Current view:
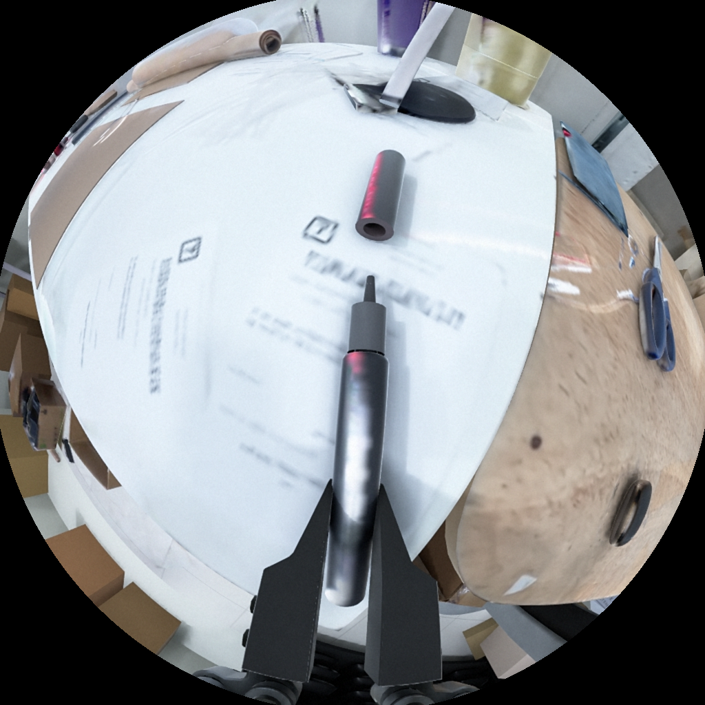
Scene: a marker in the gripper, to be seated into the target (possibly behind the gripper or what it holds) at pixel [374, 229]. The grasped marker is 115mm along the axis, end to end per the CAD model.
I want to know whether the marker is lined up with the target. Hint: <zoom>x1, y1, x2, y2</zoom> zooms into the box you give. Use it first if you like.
<zoom>260, 200, 470, 410</zoom>
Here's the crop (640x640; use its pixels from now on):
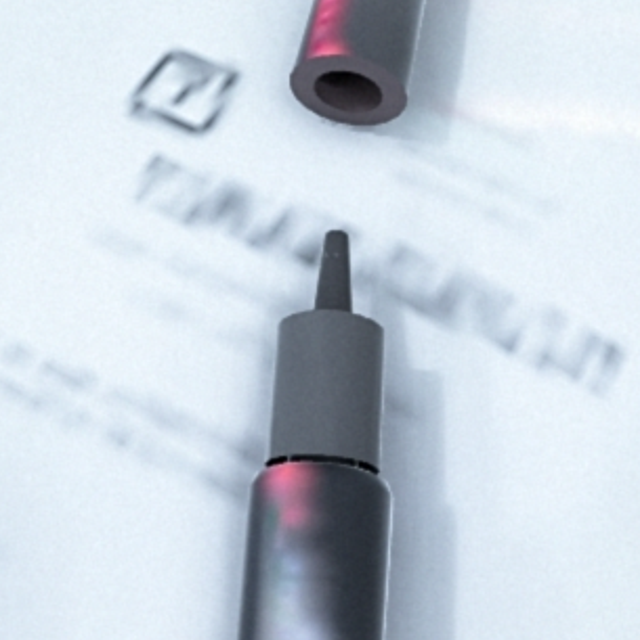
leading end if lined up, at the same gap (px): x=313, y=238
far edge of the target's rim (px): x=344, y=111

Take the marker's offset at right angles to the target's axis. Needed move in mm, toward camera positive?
-3 mm

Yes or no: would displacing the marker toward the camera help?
No
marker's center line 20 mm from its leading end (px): x=326, y=399
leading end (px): x=337, y=234

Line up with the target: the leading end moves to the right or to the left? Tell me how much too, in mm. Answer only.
2 mm left

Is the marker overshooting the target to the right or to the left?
right
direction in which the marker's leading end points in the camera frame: [0.08, -0.97, 0.23]

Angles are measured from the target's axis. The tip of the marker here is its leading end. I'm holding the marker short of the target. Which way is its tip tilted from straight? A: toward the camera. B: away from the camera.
B

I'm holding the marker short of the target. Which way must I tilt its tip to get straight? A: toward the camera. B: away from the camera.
A

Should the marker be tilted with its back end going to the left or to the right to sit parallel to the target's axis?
left
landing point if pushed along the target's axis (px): x=369, y=84
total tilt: 10°
